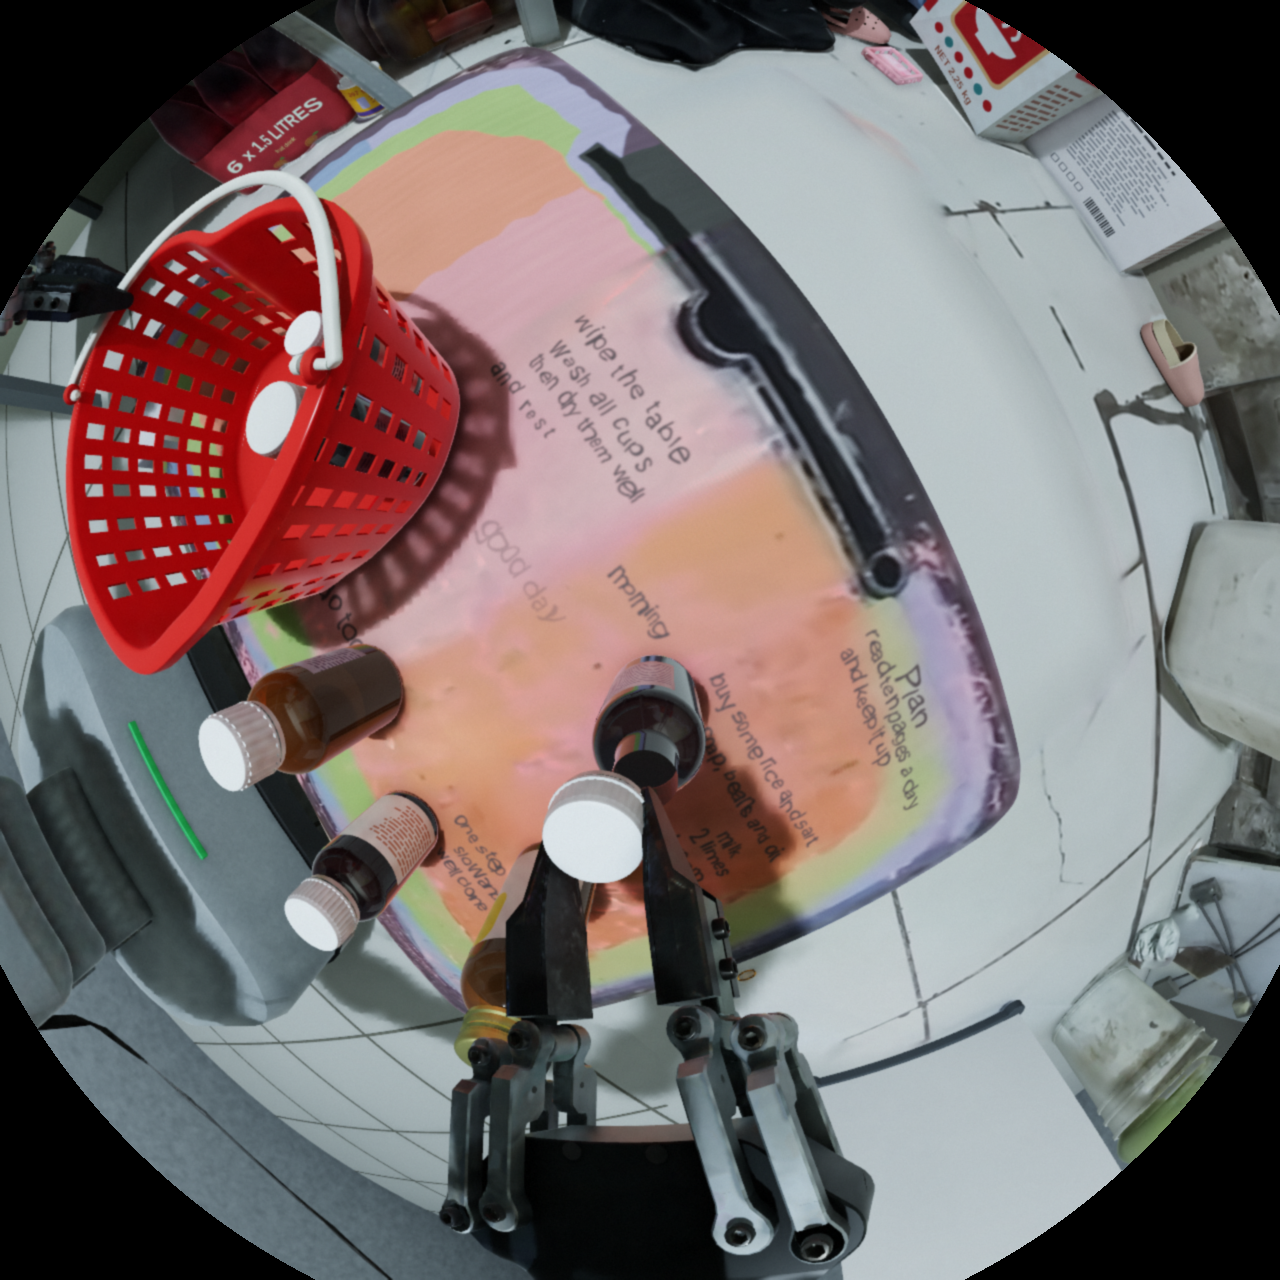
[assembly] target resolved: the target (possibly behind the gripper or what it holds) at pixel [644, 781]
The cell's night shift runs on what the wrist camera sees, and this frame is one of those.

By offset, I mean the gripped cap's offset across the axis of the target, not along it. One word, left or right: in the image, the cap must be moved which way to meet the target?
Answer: right
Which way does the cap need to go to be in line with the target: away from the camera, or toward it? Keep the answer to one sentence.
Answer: It needs to go toward the camera.
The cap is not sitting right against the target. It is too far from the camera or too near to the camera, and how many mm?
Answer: Too far from the camera, by 6 mm.
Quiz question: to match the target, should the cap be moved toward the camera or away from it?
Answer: Toward it
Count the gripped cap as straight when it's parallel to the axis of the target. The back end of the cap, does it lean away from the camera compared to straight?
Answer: Yes
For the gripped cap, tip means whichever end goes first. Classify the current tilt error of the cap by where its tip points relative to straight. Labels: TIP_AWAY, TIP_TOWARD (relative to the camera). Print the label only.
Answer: TIP_TOWARD
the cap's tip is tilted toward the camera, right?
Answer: yes
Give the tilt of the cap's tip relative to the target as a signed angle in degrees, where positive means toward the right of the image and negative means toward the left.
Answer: +2.1°
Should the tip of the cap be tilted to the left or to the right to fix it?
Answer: The tip should be tilted to the left.
